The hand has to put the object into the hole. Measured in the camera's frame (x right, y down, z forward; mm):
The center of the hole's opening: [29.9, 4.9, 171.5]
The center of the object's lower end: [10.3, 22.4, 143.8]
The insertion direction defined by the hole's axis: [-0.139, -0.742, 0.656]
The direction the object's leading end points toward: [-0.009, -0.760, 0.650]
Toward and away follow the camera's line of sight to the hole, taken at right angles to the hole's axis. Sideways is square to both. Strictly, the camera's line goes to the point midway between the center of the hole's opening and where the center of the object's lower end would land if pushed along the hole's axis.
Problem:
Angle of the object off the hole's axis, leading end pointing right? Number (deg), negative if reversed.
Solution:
+7.5

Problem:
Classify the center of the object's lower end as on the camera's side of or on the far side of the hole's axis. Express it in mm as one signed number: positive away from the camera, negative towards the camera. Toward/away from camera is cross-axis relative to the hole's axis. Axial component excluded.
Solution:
-14.8

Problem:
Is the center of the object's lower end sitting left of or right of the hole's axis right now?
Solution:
Left
